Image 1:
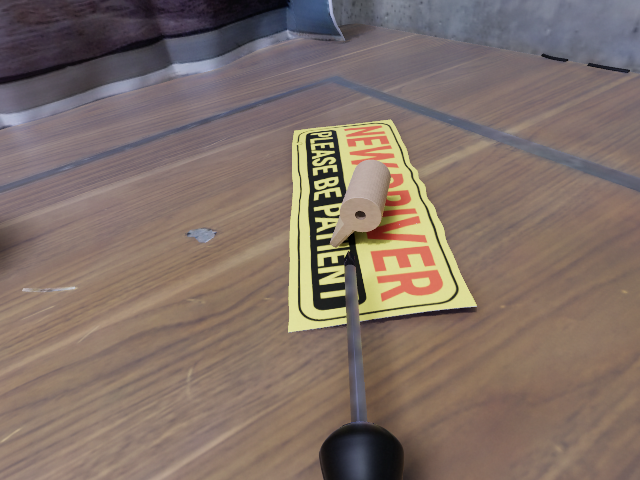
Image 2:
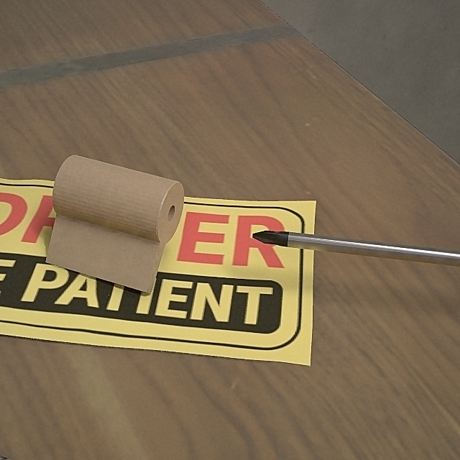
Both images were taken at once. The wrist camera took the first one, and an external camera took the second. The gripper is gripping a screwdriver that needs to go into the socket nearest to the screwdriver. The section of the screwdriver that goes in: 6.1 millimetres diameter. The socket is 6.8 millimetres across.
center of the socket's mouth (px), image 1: [360, 215]
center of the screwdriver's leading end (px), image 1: [348, 251]
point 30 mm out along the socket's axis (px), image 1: [351, 246]
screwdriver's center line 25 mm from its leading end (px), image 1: [350, 283]
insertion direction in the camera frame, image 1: [0.24, -0.62, 0.75]
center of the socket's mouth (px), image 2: [171, 213]
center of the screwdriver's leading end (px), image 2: [252, 235]
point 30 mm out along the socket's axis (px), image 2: [241, 232]
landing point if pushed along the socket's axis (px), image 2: [171, 213]
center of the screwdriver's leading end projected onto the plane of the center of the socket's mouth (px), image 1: [359, 215]
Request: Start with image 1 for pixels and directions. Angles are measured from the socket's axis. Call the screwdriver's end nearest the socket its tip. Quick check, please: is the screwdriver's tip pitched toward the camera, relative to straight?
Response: No
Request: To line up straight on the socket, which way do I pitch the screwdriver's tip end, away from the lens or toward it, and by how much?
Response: Toward the lens, 4°
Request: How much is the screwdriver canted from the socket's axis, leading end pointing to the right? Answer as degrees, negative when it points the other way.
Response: -12
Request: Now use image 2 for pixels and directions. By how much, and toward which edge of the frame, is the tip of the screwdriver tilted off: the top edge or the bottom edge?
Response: 9° toward the bottom edge
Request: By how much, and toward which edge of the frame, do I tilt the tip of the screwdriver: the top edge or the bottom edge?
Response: 9° toward the top edge
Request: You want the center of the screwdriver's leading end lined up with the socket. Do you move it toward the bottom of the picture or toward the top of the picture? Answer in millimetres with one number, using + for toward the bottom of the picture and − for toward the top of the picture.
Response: 0
